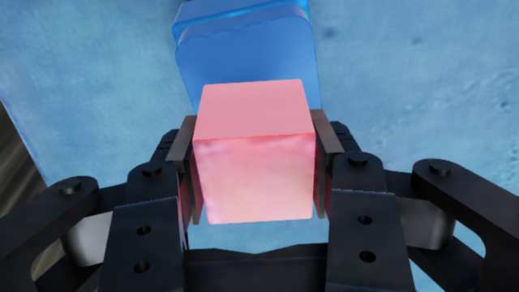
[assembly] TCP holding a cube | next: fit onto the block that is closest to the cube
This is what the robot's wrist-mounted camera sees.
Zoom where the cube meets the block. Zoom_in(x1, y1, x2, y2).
zoom_in(110, 0, 360, 250)
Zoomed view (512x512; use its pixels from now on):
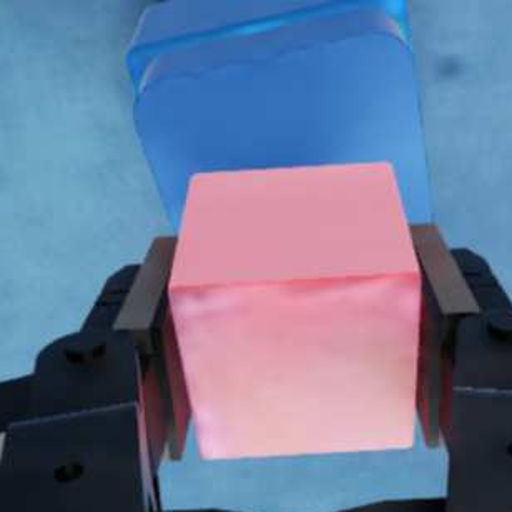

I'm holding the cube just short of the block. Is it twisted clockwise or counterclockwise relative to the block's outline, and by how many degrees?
Clockwise, 9 degrees.

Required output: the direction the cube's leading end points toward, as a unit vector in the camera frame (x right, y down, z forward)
[-0.03, -0.59, 0.81]

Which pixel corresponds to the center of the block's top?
[294, 185]

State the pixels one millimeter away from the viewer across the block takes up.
3.9

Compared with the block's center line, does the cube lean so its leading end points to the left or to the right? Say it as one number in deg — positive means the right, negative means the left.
1

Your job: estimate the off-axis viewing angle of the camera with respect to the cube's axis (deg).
33

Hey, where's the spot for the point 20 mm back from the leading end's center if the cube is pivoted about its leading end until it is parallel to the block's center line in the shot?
[302, 315]

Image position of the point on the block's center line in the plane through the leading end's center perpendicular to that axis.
[301, 265]

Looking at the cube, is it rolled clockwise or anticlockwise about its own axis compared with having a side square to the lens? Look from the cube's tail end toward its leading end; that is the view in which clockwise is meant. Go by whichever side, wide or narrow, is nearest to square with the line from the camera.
Anticlockwise

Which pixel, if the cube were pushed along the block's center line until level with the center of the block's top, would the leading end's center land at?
[290, 172]

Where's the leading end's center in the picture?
[297, 250]

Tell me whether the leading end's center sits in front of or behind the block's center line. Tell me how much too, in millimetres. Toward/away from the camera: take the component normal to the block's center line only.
3.4 mm in front

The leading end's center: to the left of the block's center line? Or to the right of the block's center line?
Left

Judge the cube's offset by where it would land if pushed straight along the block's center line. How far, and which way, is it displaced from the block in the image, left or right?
0.7 mm left

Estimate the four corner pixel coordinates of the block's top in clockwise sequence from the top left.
[119, 87], [411, 22], [440, 267], [202, 314]

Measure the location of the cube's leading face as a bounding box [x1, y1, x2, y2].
[190, 159, 391, 329]

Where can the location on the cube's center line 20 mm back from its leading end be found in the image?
[299, 315]

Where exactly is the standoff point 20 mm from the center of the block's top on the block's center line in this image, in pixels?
[298, 232]
